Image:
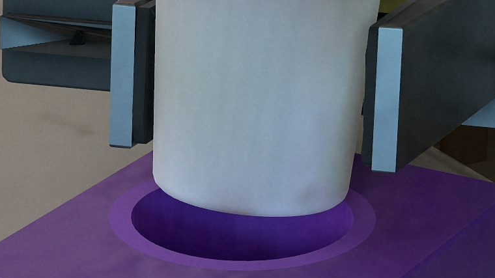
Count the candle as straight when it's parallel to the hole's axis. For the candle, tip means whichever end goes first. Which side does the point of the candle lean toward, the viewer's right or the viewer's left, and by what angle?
The viewer's left, 5°
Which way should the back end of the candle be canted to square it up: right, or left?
It should be canted left.
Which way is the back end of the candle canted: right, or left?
It's canted right.
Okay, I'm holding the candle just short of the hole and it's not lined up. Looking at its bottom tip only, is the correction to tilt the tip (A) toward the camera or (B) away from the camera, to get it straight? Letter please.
B
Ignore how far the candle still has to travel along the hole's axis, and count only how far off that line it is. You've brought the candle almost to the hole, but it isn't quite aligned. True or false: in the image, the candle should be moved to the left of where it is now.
True
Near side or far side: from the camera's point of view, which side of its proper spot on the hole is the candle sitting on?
Far side
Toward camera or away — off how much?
1.4 mm away from the camera.
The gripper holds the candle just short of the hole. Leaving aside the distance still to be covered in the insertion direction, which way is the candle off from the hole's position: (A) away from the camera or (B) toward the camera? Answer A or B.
A
